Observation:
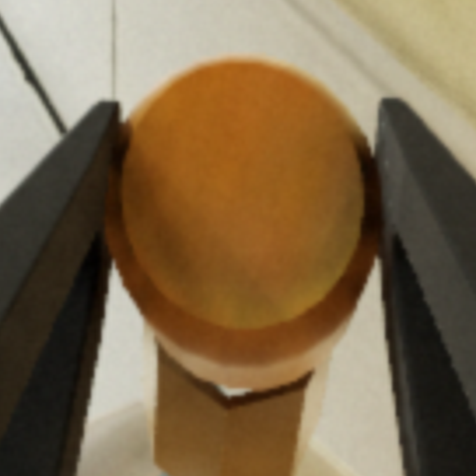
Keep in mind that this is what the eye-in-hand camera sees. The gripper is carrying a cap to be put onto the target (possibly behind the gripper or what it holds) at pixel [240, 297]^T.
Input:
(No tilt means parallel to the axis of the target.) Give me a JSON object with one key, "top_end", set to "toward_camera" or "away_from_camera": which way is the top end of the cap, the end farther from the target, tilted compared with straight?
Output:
{"top_end": "toward_camera"}

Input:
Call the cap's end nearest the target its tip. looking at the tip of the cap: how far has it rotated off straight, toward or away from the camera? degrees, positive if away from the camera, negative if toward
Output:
+23°

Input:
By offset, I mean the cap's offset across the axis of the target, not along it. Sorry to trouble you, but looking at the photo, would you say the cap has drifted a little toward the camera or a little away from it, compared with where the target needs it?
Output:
away

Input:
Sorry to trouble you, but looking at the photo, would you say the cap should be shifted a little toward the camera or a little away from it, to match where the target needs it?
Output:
toward

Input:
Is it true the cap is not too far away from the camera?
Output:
No
